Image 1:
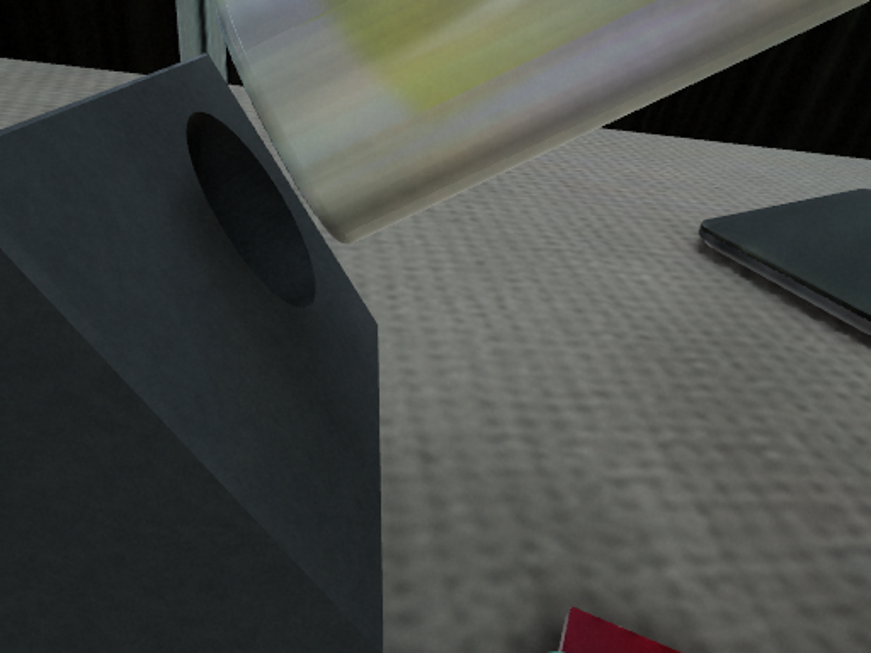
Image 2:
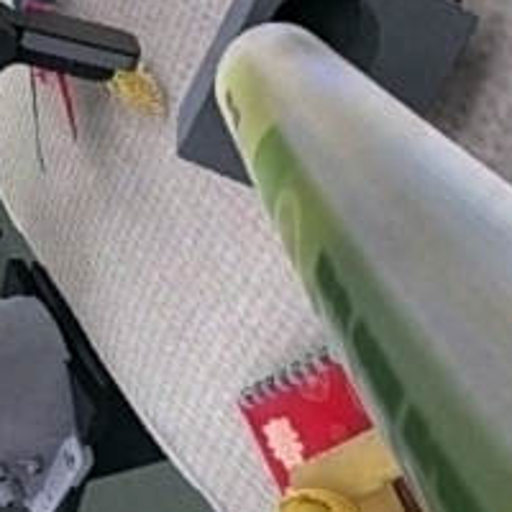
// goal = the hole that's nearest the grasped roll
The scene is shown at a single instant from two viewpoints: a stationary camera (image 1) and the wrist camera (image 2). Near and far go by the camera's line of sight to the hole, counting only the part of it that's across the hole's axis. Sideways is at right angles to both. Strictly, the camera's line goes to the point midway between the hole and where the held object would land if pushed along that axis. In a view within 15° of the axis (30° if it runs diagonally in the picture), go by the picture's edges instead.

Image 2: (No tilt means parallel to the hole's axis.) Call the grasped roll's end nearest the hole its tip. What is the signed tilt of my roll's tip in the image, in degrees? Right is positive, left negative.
-6.4°
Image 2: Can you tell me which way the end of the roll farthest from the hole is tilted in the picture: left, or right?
Right
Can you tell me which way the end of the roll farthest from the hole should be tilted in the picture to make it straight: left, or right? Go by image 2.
Left
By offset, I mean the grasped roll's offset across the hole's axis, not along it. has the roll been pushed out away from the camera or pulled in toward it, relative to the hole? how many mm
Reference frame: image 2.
pushed out away from the camera, 1 mm
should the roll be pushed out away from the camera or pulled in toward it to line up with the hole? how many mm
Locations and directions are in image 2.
pulled in toward the camera, 1 mm
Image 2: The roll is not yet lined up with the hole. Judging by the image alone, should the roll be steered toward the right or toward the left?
Toward the right
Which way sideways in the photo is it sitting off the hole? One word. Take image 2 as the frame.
left
